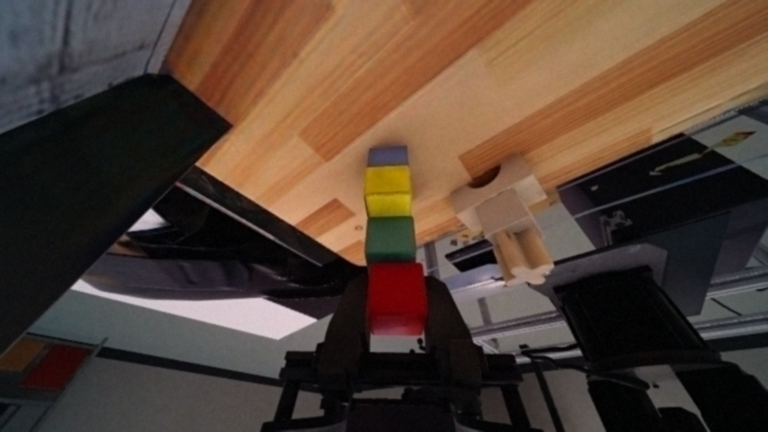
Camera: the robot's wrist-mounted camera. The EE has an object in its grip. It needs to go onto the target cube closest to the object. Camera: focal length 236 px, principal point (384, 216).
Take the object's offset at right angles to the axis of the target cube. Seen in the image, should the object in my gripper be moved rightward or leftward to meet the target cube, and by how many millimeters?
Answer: Leftward, 3 mm

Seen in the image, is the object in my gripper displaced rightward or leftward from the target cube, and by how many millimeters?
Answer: Rightward, 3 mm

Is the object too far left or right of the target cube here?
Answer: right

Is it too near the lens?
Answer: No

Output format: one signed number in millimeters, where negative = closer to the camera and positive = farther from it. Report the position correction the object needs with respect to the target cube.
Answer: -5
